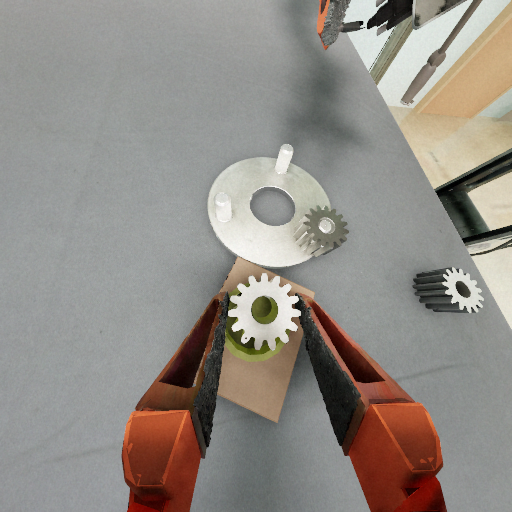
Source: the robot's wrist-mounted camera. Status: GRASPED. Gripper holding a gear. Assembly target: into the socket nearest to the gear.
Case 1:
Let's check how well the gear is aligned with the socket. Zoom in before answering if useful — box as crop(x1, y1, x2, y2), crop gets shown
crop(180, 260, 330, 410)
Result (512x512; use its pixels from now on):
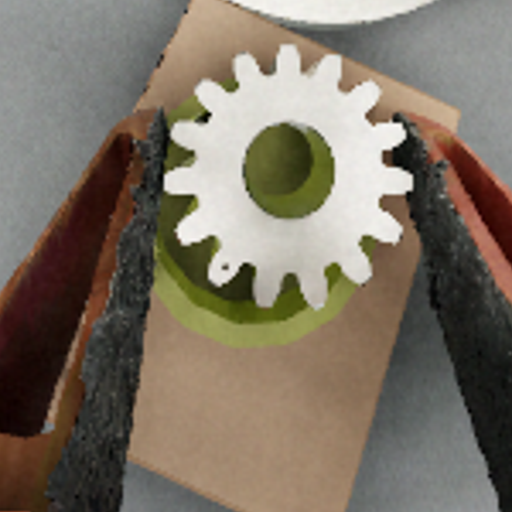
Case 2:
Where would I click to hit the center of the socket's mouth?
(259, 201)
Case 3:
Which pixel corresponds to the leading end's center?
(277, 158)
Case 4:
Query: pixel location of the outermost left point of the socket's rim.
(150, 202)
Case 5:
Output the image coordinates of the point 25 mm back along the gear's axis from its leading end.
(289, 169)
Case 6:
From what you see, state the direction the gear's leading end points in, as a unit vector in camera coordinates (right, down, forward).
[-0.04, 0.26, 0.97]
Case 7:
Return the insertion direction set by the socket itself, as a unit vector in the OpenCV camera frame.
[-0.13, 0.30, 0.94]
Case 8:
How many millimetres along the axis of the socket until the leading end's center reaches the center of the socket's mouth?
Can't tell exactly when looking along the axis: probably 0 to 7 mm. A side view would help.
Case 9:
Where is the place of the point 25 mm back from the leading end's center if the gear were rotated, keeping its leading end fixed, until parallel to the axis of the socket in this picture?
(302, 160)
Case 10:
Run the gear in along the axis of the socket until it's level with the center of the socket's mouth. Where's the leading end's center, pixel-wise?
(275, 158)
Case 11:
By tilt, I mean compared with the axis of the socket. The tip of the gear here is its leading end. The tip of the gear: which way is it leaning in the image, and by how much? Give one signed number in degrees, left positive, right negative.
-5.1°
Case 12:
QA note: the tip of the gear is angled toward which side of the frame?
Right
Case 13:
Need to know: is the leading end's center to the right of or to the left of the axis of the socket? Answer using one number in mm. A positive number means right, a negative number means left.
3.7
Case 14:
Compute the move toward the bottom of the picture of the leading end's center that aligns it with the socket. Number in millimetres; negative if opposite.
8.7
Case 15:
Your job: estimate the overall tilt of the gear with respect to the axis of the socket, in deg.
5.9°
